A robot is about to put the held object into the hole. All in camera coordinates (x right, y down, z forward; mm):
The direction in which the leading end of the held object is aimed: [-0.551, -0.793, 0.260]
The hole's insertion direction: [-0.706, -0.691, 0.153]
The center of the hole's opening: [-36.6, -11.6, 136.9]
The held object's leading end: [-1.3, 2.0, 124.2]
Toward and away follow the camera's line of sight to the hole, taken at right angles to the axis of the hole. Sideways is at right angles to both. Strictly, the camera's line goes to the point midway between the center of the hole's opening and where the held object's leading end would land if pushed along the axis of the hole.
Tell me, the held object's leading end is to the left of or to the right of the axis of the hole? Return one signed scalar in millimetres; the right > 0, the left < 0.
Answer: 14

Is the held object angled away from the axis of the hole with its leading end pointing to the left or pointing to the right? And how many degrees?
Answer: right, 11°

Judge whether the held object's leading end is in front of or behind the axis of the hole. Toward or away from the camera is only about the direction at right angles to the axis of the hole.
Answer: in front

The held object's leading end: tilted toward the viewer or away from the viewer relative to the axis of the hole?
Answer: away
